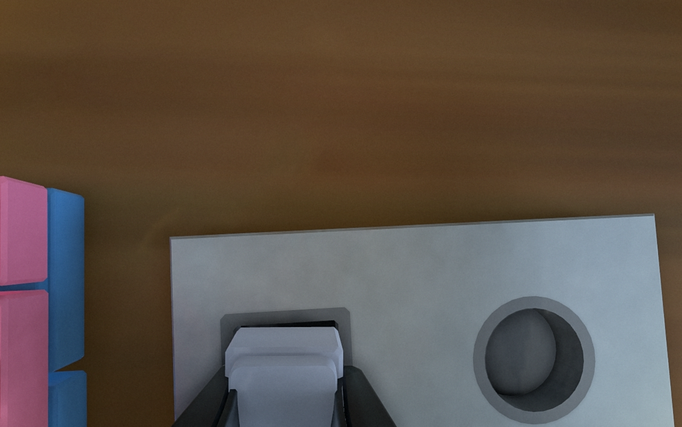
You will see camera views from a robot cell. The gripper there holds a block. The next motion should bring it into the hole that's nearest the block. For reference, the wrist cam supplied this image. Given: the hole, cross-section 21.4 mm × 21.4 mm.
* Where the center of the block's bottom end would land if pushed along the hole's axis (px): (287, 375)
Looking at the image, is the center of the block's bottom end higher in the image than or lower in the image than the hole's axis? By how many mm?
0 mm
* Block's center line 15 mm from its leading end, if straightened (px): (284, 397)
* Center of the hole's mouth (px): (288, 376)
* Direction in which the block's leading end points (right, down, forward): [-0.07, -0.01, 1.00]
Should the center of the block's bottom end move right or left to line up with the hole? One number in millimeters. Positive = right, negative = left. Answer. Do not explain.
0
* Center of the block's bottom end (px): (287, 377)
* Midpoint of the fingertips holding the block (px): (285, 396)
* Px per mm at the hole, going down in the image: 5.0
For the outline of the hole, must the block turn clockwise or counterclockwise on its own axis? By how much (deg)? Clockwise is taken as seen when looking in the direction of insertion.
3.1° counterclockwise
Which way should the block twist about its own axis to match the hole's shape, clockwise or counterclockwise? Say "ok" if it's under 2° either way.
Counterclockwise
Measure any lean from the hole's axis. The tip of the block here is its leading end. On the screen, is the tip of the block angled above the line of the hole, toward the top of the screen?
Yes
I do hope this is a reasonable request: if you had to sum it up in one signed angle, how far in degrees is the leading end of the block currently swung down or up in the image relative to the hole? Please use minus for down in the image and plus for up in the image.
+4.8°
